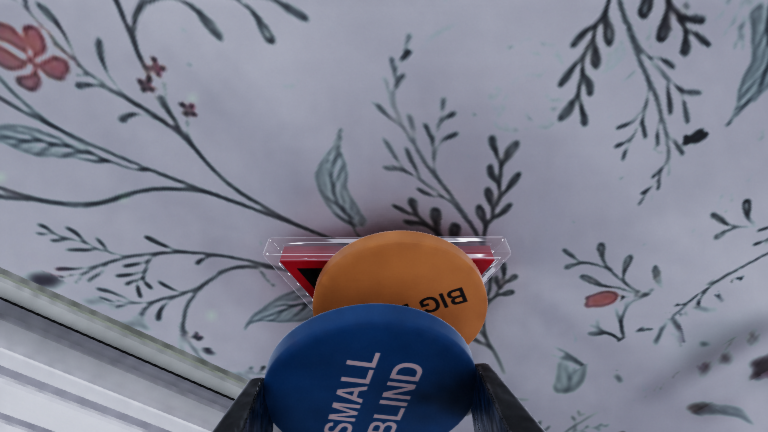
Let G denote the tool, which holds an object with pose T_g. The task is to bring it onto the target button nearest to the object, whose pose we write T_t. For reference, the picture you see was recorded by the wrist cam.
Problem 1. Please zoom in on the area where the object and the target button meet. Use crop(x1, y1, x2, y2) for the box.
crop(230, 52, 610, 432)
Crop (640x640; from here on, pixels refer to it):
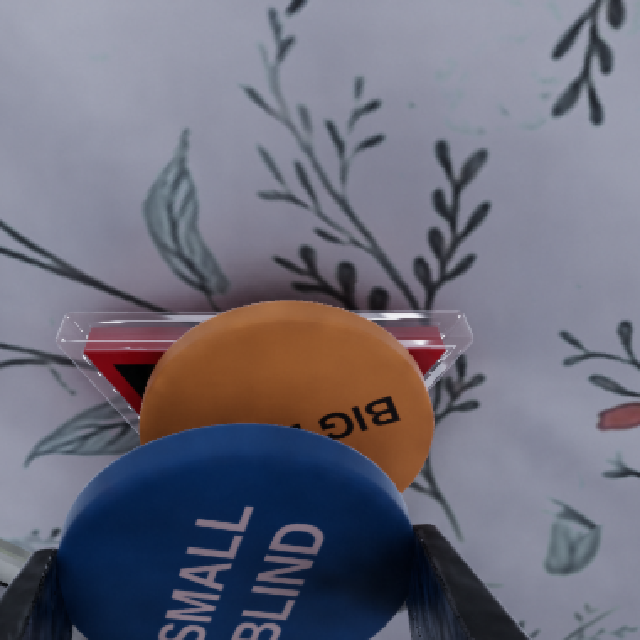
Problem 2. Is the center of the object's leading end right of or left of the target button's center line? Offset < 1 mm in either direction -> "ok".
Left
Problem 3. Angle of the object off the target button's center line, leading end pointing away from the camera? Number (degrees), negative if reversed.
0
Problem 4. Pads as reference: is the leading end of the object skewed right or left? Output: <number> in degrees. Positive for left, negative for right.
0
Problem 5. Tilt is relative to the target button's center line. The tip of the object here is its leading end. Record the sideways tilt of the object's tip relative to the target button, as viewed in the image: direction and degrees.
Left, 4°
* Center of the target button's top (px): (286, 440)
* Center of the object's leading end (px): (237, 548)
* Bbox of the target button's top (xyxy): [137, 319, 435, 538]
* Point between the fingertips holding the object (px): (238, 564)
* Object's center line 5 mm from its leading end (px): (239, 579)
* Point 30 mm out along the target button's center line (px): (294, 604)
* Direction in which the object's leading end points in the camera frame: [-0.06, -0.53, 0.84]
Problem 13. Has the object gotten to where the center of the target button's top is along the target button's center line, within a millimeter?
No
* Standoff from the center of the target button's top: 21.1 mm
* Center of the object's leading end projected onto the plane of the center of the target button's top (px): (240, 441)
